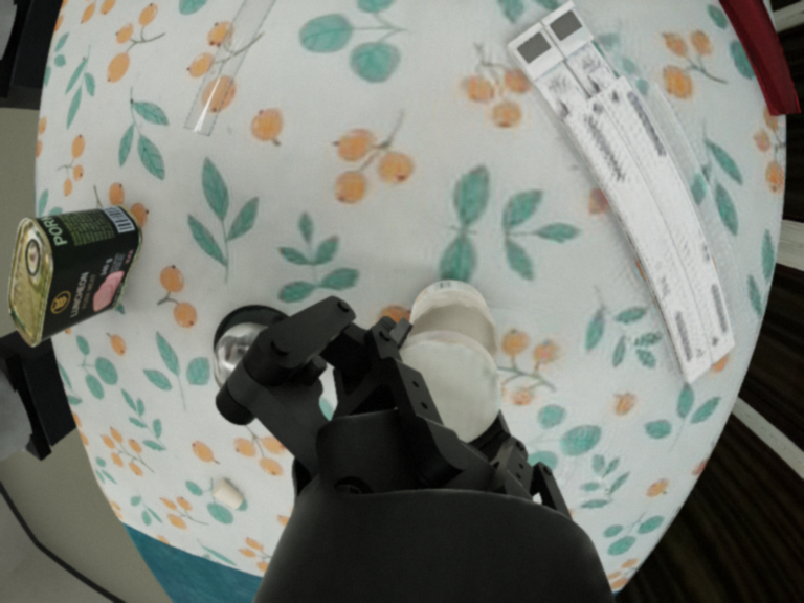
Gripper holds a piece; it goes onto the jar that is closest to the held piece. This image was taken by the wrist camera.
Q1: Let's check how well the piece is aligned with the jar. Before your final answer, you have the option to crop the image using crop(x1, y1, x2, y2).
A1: crop(300, 260, 530, 490)
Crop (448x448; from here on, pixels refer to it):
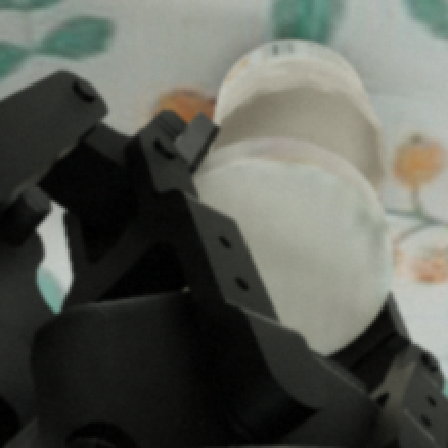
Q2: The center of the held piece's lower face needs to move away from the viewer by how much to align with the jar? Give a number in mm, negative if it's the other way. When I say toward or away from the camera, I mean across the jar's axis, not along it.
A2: -7.6
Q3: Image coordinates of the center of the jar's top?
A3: (299, 168)
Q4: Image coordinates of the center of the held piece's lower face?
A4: (270, 246)
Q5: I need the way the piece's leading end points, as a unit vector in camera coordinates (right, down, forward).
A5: [0.09, -0.28, 0.96]
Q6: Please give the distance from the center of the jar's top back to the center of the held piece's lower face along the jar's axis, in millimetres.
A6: 27.2 mm
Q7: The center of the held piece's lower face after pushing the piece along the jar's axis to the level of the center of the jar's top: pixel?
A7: (269, 197)
